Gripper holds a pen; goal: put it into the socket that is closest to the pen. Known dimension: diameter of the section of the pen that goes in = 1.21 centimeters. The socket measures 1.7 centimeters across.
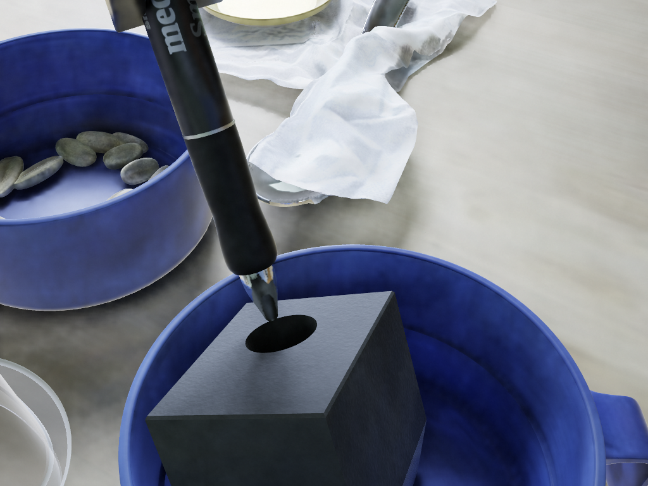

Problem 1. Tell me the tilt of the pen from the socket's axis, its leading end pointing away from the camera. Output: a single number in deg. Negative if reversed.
+1
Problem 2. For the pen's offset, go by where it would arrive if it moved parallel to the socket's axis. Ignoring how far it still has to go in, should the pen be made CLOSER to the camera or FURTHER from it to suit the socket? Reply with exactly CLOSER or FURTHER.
CLOSER
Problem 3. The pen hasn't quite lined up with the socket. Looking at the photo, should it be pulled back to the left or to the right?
It should be pulled back to the right.
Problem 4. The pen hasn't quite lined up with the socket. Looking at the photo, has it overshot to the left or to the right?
It has overshot to the left.
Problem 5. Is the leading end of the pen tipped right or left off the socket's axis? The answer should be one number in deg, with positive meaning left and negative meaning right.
-1
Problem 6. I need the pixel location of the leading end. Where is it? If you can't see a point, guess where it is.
(272, 318)
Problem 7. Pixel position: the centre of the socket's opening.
(281, 333)
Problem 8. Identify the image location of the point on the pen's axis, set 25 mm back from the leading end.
(239, 220)
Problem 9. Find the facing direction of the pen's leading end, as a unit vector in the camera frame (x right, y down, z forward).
[0.27, 0.90, 0.35]
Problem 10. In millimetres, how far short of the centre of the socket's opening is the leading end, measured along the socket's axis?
2.3 mm
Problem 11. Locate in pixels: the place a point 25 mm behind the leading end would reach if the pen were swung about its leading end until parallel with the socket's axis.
(241, 220)
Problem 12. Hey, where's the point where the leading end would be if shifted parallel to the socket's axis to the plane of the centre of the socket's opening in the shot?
(275, 327)
